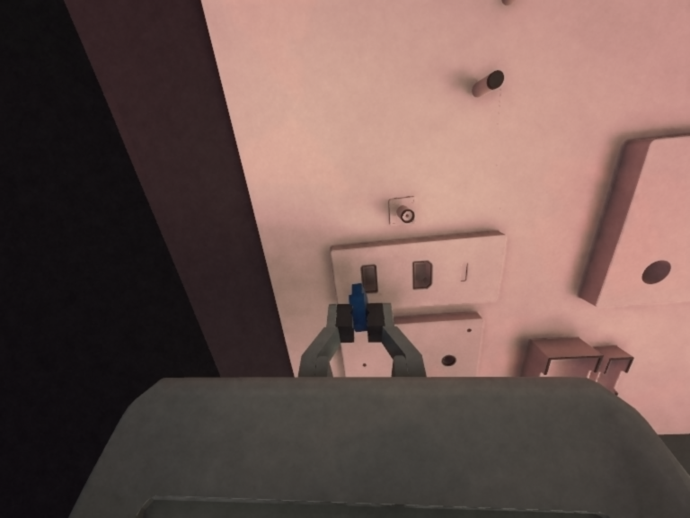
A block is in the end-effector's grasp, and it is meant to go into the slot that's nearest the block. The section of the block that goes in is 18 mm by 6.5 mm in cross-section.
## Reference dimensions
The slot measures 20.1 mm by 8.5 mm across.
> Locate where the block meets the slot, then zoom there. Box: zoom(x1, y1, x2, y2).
zoom(310, 250, 410, 350)
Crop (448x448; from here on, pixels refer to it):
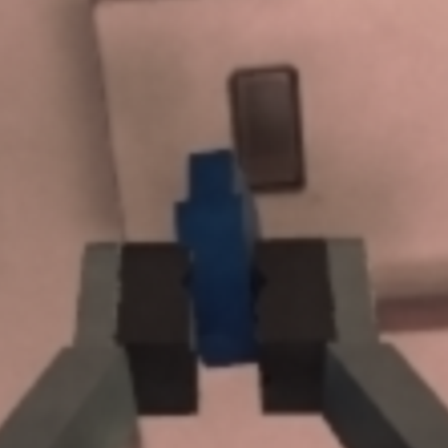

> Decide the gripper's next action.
Tilt the block's tail end 2° to the right and 27° toward the viewer, pivoting on its leading end. Turn it 10° clockwise, as seen from its tail end. Shift the block 7.3 mm to the right. Then slide it straight in.

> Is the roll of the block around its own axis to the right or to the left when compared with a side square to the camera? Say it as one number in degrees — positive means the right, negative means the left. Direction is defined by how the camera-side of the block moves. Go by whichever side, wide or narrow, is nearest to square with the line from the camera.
-13

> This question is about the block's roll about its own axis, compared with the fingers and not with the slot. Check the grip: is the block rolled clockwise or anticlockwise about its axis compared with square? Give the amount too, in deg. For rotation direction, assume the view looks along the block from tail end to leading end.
Anticlockwise, 12°

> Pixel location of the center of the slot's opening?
(268, 132)

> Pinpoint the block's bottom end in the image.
(225, 184)

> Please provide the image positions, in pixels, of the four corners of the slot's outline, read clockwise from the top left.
(236, 76), (291, 71), (299, 185), (246, 189)

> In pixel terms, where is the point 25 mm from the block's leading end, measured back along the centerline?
(229, 345)

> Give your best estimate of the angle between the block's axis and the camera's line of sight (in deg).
57°

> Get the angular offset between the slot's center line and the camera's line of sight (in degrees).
27°

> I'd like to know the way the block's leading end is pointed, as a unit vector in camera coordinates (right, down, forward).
[0.02, -0.75, 0.66]

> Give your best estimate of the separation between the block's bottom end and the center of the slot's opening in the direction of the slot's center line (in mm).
14.8 mm

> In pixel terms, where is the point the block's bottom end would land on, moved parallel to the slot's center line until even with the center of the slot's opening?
(222, 137)
